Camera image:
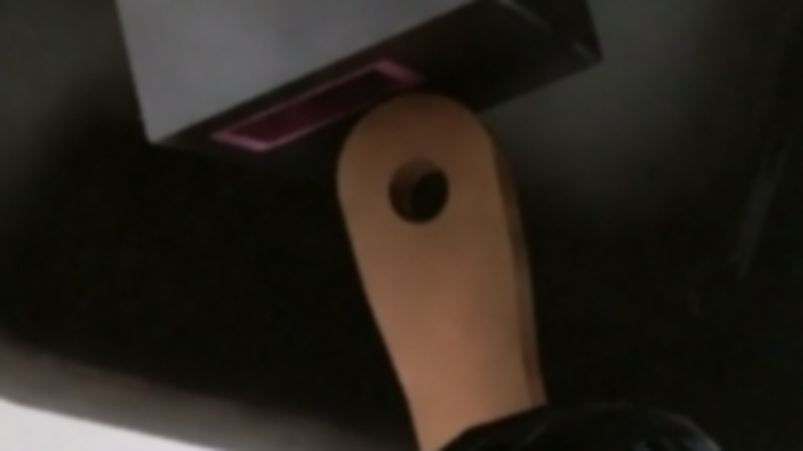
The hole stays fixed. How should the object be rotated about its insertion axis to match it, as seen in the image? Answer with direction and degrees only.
counterclockwise 10 degrees

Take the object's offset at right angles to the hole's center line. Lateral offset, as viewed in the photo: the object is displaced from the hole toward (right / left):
Right

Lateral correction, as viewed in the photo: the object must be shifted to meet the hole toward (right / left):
Left

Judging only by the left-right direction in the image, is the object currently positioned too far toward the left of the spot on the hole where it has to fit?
No

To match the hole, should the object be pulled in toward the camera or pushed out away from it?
Pulled in
